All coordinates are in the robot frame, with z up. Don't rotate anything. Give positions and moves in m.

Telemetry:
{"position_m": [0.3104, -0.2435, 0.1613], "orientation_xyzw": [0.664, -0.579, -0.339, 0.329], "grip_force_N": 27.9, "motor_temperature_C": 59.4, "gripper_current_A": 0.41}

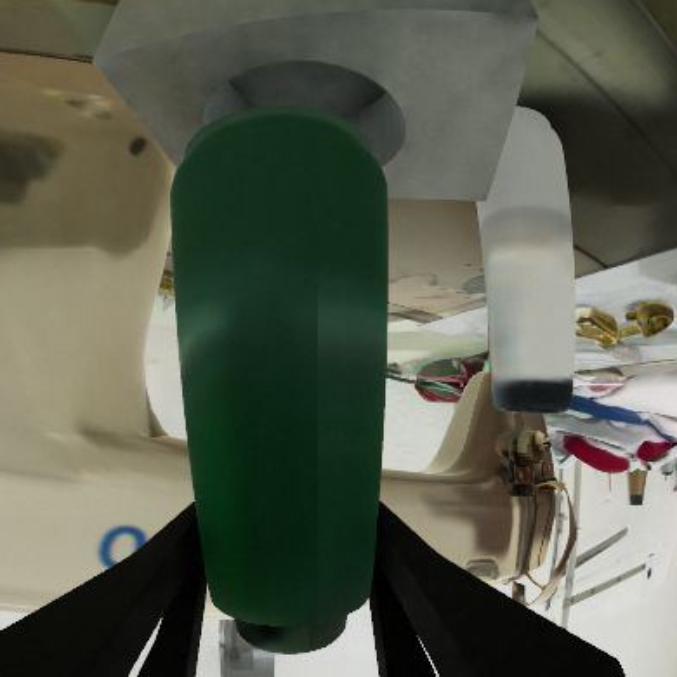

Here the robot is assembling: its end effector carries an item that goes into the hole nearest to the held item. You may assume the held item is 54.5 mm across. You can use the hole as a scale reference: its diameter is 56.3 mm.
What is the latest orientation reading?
[0.664, -0.579, -0.339, 0.329]

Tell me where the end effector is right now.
[0.3104, -0.2435, 0.1613]
